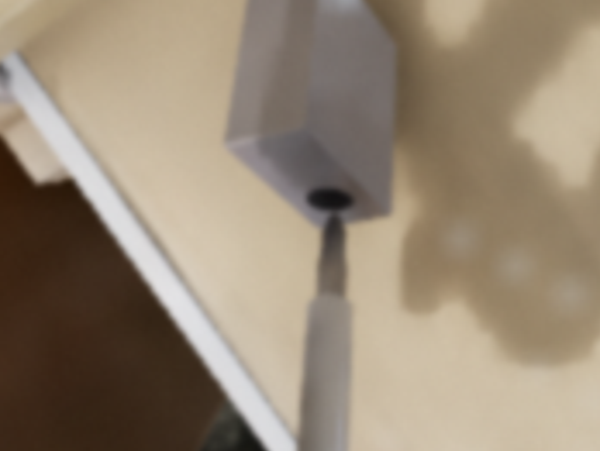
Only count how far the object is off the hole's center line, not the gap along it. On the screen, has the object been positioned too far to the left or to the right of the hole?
It has been positioned too far to the right.

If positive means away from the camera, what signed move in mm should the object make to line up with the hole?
-4 mm

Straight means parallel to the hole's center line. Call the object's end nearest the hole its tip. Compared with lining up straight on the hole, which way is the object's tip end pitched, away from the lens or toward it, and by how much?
Away from the lens, 9°

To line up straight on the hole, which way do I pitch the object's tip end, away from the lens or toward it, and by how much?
Toward the lens, 9°

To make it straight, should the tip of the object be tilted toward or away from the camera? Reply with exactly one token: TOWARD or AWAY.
TOWARD
